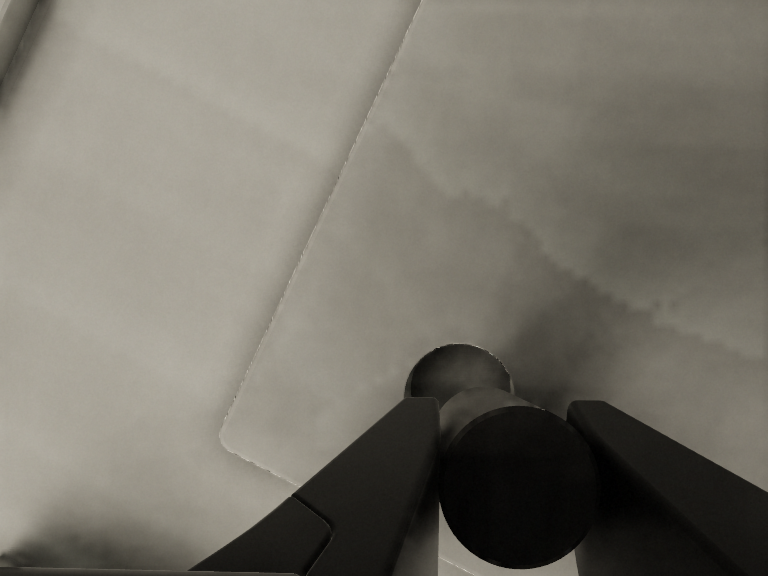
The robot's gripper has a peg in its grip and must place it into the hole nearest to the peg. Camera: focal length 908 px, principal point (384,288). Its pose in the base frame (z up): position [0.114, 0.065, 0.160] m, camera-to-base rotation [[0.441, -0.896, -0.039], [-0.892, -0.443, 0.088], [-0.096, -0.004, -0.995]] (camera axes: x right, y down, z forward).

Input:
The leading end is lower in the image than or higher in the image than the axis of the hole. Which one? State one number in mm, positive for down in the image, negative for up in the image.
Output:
6.0
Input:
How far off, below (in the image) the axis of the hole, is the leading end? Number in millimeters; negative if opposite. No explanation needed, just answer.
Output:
6.0
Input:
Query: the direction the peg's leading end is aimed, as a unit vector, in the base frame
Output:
[-0.08, 0.02, -1.00]
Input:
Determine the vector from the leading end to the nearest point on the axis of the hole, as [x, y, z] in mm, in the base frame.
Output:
[3.7, 6.0, 0.0]
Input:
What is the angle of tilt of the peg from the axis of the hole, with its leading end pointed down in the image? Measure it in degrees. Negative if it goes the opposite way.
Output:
4
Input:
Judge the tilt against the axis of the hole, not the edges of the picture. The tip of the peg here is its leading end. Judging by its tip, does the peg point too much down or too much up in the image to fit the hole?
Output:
down
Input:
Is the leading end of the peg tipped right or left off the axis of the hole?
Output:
Left
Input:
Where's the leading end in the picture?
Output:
(484,439)
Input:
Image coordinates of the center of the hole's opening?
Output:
(459,398)
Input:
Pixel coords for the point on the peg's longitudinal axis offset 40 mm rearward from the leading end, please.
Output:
(510,475)
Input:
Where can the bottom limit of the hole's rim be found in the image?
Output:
(459,453)
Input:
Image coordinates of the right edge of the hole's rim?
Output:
(514,399)
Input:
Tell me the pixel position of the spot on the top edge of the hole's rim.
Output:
(459,343)
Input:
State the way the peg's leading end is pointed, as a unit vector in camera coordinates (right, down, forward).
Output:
[0.04, 0.07, 1.00]
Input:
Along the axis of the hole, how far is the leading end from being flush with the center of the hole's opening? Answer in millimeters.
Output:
Can't tell exactly when looking along the axis: roughly 0 to 12 mm. A side view would settle it.
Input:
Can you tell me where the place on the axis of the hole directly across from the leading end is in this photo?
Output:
(459,399)
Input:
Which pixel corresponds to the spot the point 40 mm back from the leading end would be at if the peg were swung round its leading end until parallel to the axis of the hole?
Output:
(488,498)
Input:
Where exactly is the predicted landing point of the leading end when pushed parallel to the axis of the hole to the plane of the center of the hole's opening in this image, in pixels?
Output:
(483,438)
